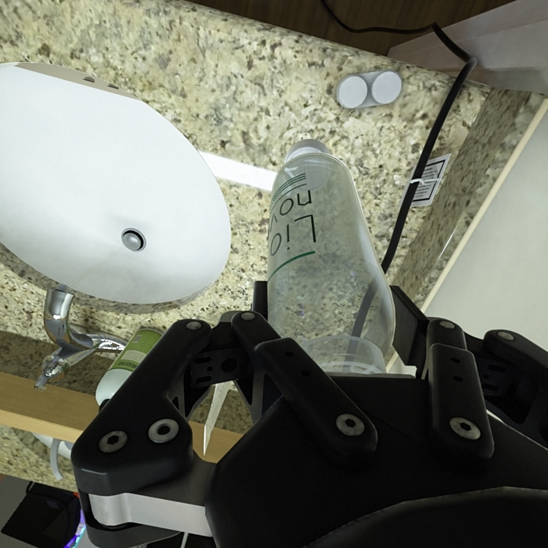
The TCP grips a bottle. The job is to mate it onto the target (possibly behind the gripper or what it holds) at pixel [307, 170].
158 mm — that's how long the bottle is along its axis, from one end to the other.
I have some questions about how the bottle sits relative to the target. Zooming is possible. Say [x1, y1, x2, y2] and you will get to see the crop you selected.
[210, 110, 420, 320]
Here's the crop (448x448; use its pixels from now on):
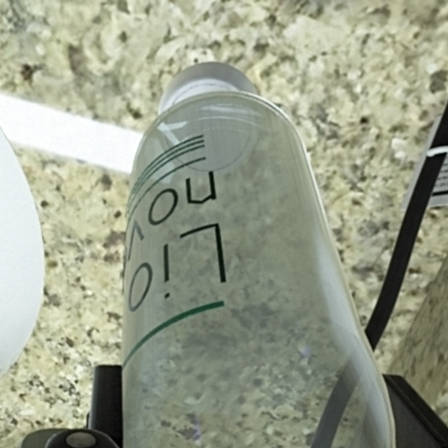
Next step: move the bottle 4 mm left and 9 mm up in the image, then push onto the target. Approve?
No. Tilt the bottle's rear end 6° left and 16° up in the image, pivoting on its leading end. Then make that move, and slide it straight on.
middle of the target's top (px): (207, 129)
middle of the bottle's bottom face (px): (217, 167)
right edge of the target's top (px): (257, 130)
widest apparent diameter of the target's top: 101 px
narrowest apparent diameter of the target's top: 97 px
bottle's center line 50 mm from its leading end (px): (229, 267)
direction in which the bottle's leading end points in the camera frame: [0.01, -0.72, 0.69]
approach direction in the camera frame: [0.12, -0.51, 0.85]
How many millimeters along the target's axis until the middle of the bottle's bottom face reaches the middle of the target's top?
Can't tell exactly when looking along the axis: about 9 to 35 mm. A look from the side would help.
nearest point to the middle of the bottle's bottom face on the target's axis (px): (206, 140)
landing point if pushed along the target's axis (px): (218, 155)
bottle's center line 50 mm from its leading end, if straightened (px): (212, 222)
